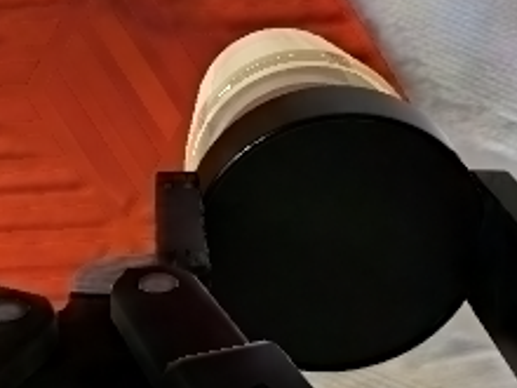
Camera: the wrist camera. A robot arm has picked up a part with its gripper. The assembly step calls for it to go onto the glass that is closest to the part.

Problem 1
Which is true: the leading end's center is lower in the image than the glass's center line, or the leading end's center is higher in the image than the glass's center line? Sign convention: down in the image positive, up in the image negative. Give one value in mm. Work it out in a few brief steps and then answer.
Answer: Leading end at (325, 216), glass at (310, 186)
Gap along the axis ≈ 9.3 mm
Pushed straight on, it lands at (320, 203)
Its miss has a component of 17.0 px down in the image
Scale that way ≈ 5.3 px/mm
Offset = 17.0 / 5.3 = 3.2 mm
=> 3.2

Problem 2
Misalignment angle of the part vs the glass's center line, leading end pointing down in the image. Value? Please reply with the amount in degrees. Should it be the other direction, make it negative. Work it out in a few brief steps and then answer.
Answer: Leading end at (325, 216)
10 mm back along its center line: (335, 245)
If it were straight, that would be at (331, 231)
The difference has a component of 14.8 px down in the image
At about 5.87 px/mm, that's 14.8 / 5.87 = 2.5 mm
Its rear end leans asin(2.5 / 10) = 14° that way, so its leading end points up in the image
=> -14

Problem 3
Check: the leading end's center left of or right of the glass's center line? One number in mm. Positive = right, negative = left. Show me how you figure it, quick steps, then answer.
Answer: Leading end at (325, 216), glass at (310, 186)
Gap along the axis ≈ 9.3 mm
Pushed straight on, it lands at (320, 203)
Its miss has a component of 10.1 px right
Scale that way ≈ 5.47 px/mm
Offset = 10.1 / 5.47 = 1.8 mm
=> 1.8
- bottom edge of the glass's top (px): (307, 304)
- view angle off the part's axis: 31°
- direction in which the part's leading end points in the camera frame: [-0.03, -0.41, 0.91]
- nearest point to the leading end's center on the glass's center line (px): (315, 198)
